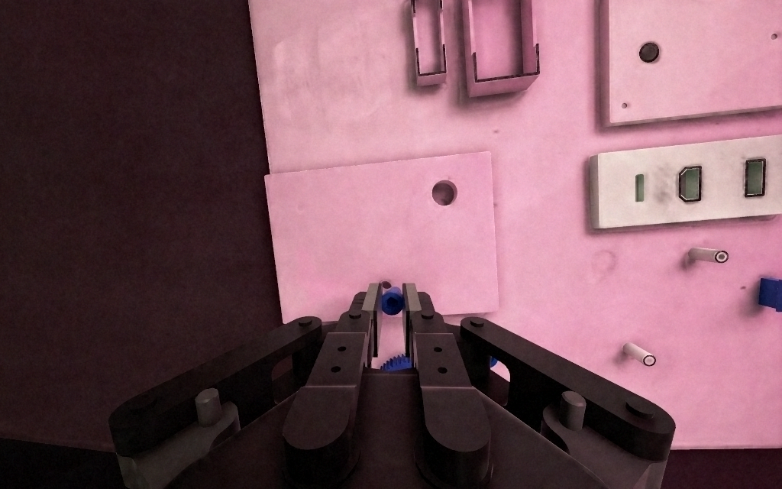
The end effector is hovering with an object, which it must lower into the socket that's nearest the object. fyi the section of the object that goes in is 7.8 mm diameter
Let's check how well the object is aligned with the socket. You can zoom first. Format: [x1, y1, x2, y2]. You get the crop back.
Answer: [340, 260, 440, 360]
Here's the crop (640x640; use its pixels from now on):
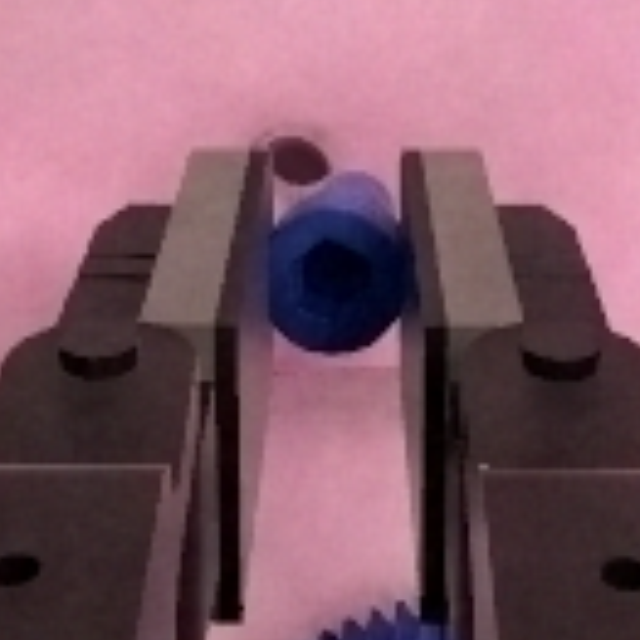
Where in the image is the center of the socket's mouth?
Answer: [290, 177]
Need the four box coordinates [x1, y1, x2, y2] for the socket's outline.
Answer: [251, 138, 329, 216]
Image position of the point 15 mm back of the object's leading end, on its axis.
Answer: [342, 248]
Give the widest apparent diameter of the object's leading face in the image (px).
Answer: 81
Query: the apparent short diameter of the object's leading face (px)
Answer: 78
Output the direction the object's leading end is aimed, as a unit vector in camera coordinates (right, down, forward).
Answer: [0.09, -0.05, 0.99]
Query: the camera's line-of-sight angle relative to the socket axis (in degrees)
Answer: 16
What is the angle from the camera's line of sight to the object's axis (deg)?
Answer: 13
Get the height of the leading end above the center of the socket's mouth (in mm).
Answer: 14.9
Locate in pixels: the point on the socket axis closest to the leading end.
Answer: [275, 216]
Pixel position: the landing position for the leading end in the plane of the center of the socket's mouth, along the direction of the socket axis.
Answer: [364, 171]
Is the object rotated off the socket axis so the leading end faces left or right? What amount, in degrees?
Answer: 1° right
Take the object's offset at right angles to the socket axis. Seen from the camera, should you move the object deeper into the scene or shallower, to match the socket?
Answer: Deeper
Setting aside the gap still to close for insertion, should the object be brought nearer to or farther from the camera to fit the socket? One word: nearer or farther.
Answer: farther
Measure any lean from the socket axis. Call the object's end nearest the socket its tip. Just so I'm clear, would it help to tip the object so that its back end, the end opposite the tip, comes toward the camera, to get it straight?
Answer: No
